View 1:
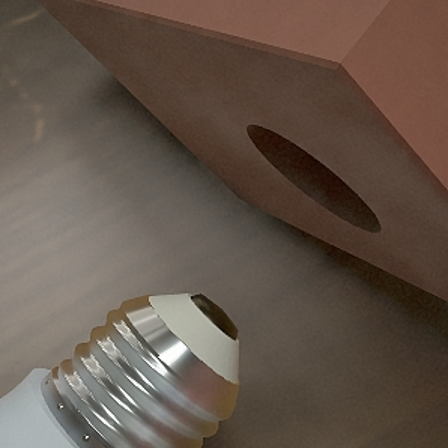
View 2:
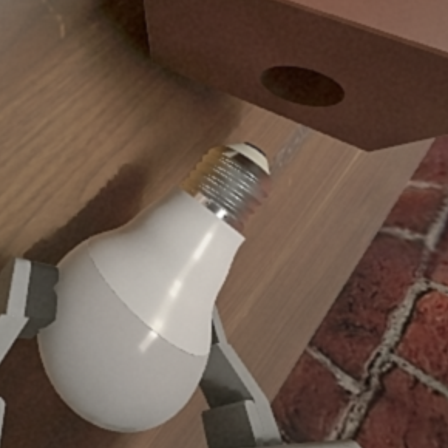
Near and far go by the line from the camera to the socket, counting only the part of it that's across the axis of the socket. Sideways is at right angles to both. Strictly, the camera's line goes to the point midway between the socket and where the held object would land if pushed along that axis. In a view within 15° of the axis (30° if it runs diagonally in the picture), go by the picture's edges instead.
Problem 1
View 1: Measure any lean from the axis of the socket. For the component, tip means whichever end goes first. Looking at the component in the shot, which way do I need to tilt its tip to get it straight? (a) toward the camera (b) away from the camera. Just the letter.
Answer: b
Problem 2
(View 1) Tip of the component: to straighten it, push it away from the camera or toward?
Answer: Away
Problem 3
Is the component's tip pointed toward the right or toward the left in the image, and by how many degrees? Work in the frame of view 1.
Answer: Toward the right, 5°
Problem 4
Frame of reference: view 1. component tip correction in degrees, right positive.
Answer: -5
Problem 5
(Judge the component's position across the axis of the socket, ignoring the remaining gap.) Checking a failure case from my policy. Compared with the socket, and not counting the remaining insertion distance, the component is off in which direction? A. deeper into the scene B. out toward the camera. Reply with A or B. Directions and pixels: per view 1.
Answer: A
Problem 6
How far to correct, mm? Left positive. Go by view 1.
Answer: 1 mm
